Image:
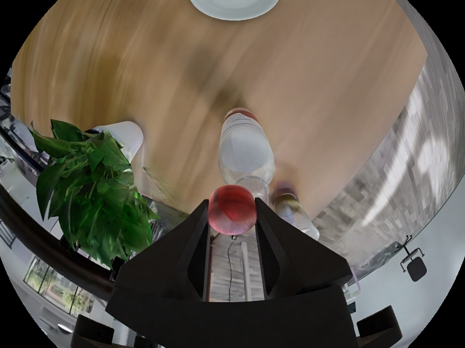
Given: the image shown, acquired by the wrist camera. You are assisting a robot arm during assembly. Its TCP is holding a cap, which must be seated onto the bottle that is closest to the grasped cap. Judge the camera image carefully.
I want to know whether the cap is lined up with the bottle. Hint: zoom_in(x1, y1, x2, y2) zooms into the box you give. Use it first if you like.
zoom_in(180, 150, 300, 270)
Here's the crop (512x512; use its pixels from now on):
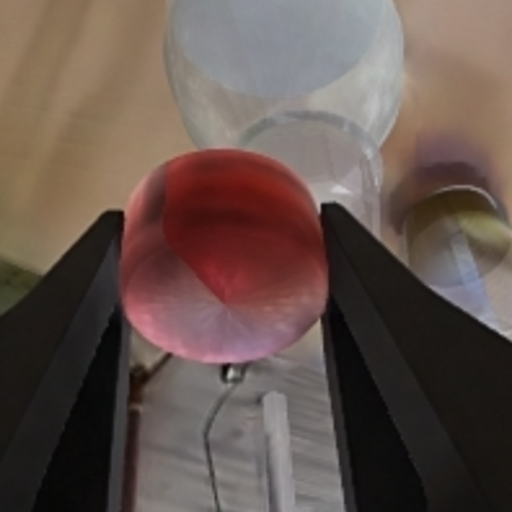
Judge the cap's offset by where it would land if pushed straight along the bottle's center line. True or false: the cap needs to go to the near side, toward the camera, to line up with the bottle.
False
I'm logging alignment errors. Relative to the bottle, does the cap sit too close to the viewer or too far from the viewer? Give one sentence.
It sits too close to the viewer.
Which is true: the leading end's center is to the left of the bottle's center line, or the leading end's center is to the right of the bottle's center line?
Left
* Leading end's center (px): (222, 227)
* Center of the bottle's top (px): (308, 232)
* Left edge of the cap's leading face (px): (125, 234)
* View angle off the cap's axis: 43 degrees
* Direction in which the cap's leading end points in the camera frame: [-0.03, -0.54, 0.84]
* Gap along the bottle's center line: 0.0053 m
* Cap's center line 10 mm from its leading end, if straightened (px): (223, 270)
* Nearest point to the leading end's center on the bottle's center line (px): (311, 253)
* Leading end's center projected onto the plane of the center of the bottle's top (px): (222, 205)
